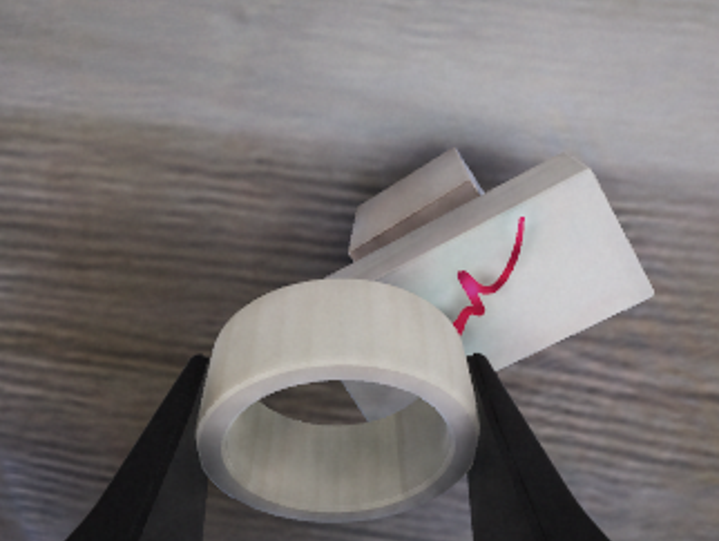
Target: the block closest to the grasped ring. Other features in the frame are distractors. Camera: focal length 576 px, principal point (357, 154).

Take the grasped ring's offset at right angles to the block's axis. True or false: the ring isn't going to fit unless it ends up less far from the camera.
True

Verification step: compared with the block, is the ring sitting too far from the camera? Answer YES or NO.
YES

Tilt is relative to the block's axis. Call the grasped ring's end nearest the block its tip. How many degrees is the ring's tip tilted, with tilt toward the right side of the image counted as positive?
-3°

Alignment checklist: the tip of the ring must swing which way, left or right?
right

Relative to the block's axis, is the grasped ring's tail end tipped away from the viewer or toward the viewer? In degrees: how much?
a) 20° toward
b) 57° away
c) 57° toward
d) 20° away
d

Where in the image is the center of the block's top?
(474, 307)

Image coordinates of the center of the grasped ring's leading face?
(338, 368)

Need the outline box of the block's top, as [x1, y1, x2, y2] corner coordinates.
[297, 164, 659, 433]

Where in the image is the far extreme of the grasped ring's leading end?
(349, 440)

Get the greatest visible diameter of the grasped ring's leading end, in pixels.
252 px

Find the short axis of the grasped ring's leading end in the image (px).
162 px

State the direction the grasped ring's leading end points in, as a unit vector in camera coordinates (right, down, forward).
[-0.03, -0.54, 0.84]

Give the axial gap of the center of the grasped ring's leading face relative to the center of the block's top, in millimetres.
13.4 mm

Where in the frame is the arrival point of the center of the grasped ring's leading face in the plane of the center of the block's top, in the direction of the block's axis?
(344, 327)

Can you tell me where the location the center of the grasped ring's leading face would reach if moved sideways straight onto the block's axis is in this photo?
(486, 346)

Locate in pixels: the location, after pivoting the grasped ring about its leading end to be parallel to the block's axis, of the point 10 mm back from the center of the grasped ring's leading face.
(333, 406)
